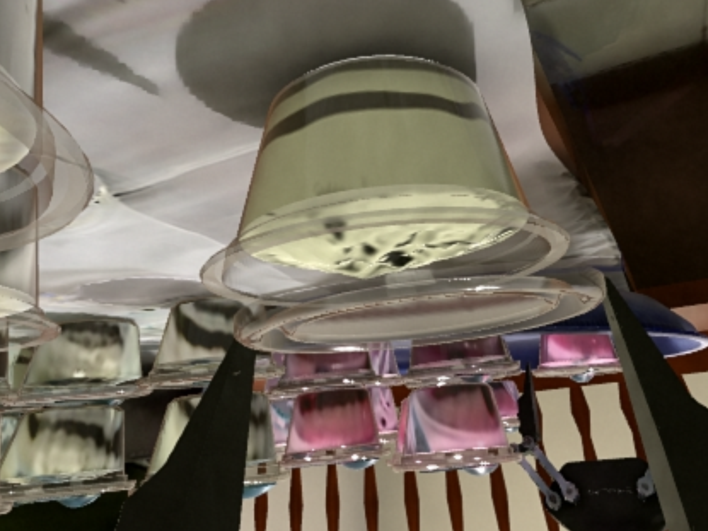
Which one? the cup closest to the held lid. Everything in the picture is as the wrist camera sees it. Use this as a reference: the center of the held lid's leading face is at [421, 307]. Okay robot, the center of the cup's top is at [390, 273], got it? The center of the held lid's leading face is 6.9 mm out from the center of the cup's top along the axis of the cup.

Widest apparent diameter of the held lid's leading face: 373 px
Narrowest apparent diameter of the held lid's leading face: 64 px

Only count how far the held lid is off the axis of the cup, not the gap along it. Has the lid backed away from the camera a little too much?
Yes

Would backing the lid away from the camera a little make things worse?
Yes
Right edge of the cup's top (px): [566, 255]
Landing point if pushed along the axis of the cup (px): [417, 275]

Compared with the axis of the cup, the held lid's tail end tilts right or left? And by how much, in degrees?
0°
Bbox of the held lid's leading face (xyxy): [233, 259, 604, 336]

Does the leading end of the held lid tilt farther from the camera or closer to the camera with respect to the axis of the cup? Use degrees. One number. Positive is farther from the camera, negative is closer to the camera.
1
